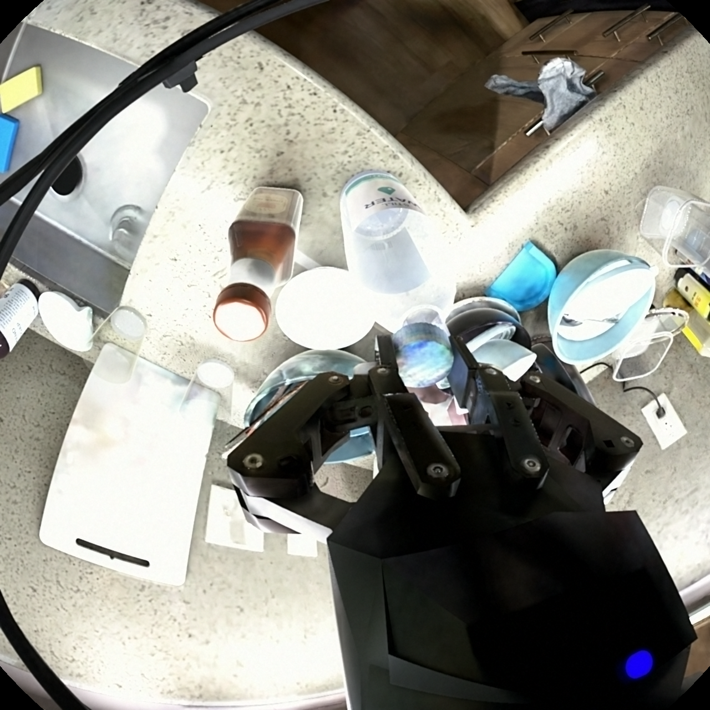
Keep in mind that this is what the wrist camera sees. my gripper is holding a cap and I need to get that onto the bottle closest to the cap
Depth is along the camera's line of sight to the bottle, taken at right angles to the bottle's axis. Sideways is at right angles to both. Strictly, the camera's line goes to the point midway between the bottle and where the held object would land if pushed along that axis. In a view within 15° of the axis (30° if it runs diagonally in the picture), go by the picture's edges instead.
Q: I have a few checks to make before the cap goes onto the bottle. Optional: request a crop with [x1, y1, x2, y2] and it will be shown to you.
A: [350, 290, 480, 420]
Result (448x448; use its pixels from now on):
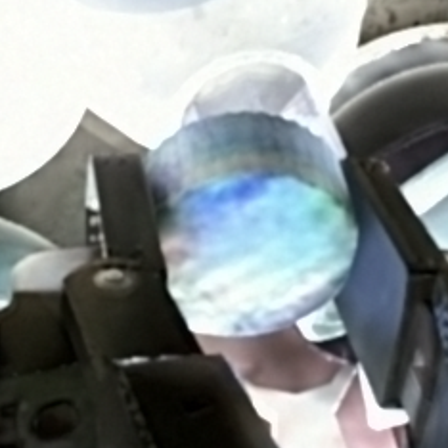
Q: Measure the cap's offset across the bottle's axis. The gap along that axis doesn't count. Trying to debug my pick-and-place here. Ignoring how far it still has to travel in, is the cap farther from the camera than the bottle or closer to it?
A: Closer
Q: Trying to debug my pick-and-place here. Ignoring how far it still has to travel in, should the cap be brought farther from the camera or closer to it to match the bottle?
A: Farther
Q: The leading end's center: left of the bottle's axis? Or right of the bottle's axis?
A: Left
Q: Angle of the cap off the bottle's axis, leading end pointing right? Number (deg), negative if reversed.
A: 3.8
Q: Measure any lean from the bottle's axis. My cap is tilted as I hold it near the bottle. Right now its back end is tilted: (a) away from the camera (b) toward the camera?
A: b
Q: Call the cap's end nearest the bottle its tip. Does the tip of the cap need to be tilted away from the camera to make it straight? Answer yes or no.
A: no
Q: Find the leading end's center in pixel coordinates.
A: [235, 197]
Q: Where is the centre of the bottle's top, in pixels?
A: [268, 172]
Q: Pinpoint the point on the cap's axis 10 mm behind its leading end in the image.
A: [244, 242]
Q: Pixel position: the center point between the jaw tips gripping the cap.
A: [232, 215]
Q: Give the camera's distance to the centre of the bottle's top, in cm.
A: 19.3 cm
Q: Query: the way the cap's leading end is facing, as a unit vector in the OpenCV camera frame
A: [0.01, -0.66, 0.75]
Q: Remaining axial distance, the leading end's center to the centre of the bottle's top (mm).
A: 17 mm
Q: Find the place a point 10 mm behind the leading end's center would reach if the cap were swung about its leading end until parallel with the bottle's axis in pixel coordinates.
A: [250, 245]
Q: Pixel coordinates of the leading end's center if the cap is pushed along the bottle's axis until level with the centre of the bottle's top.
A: [212, 125]
